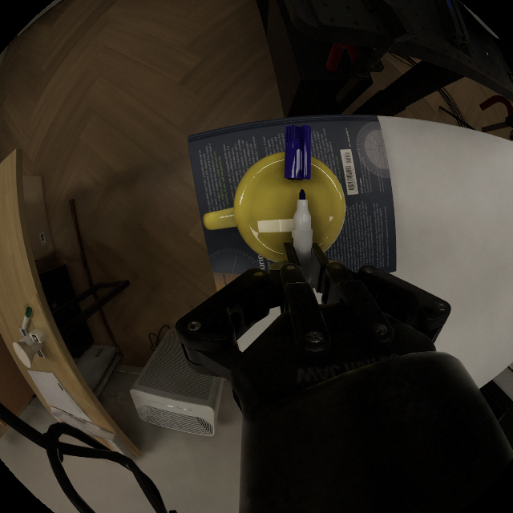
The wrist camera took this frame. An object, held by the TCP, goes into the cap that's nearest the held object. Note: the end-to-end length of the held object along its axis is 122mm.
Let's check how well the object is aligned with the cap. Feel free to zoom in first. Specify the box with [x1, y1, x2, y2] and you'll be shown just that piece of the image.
[270, 160, 370, 260]
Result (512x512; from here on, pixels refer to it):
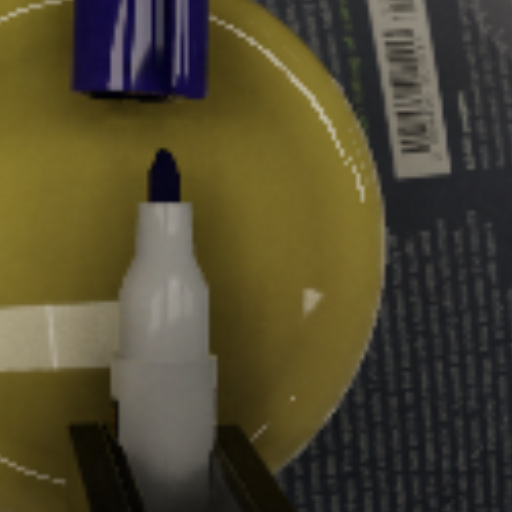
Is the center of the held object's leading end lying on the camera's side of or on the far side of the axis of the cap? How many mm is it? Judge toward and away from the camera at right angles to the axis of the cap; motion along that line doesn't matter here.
Can't tell exactly from this view: somewhere between 3 mm to the camera's side and 24 mm to the far side. A closer look or another angle would help.
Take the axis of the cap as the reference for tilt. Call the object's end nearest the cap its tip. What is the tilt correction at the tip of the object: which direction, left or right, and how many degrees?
Right, 3.1°
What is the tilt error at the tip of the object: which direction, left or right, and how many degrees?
Left, 3.1°
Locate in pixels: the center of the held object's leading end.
(164, 148)
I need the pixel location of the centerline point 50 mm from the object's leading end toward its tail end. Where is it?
(160, 506)
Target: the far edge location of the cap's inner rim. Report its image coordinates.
(128, 100)
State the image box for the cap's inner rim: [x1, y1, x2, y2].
[79, 91, 176, 101]
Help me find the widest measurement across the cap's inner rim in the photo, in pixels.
97 px
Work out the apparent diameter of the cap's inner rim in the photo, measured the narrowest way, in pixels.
8 px
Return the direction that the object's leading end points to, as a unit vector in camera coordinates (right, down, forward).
[-0.02, -0.97, -0.25]
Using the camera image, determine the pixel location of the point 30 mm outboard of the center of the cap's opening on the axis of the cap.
(117, 315)
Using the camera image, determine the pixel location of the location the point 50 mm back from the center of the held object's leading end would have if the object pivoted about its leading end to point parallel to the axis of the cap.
(141, 504)
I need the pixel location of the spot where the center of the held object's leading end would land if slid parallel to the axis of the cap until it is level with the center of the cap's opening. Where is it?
(166, 99)
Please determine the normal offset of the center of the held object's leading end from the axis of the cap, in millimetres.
5 mm
